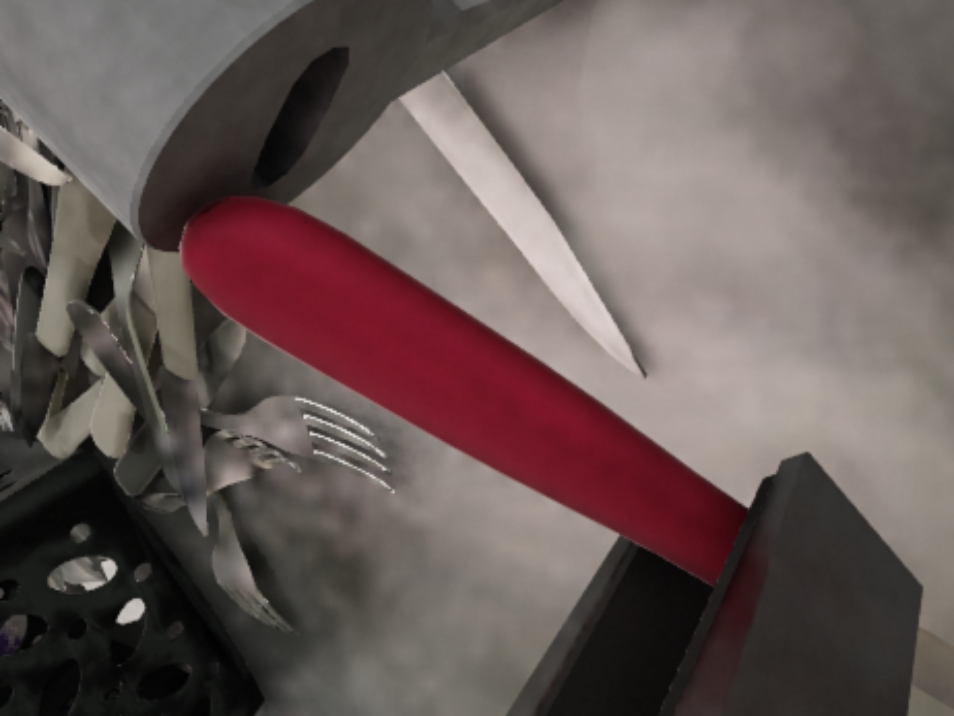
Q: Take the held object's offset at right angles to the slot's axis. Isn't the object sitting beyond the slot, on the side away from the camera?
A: No
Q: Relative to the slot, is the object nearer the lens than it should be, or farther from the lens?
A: Nearer
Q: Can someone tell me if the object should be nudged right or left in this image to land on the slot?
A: It should be nudged right.
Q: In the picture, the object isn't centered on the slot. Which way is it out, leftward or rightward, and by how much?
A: Leftward, 15.4 mm
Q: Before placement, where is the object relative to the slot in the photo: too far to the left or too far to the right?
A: It's too far to the left.
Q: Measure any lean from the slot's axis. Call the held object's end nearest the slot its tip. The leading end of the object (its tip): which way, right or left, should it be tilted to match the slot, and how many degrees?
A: Right, 14°
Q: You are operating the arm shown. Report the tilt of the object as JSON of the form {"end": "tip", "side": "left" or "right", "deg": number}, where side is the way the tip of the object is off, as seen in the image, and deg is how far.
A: {"end": "tip", "side": "left", "deg": 14}
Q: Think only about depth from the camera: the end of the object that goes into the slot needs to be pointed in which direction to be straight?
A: Away from the camera
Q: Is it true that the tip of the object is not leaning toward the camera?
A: No
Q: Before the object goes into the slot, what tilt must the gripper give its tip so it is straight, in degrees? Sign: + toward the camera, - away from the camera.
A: -17°
